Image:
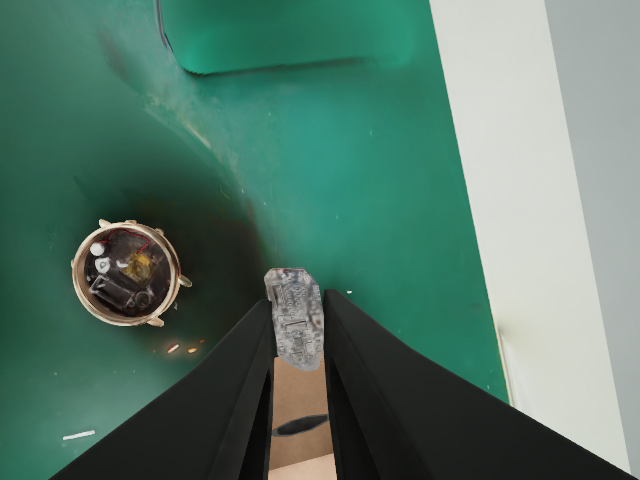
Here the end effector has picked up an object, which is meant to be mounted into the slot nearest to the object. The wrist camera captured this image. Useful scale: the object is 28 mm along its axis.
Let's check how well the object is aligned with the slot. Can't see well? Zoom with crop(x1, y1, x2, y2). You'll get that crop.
crop(230, 220, 490, 480)
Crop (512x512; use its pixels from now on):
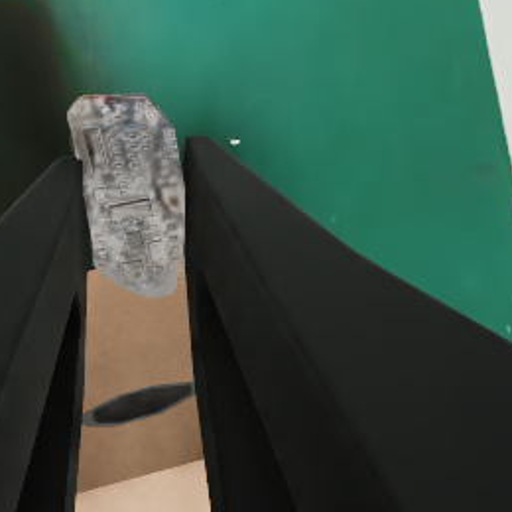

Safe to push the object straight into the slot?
Not yet. Swing the object's back end 5.9° to the left, pivoting on its leading end. Shift the object 7 mm to the left and 6 mm away from the viewer. Then slide it straight in.

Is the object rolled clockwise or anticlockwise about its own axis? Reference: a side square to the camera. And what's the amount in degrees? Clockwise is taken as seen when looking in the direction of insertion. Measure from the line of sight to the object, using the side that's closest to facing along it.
clockwise, 6.9°
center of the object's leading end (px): [157, 295]
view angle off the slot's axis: 43.2°
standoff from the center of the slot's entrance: 21 mm
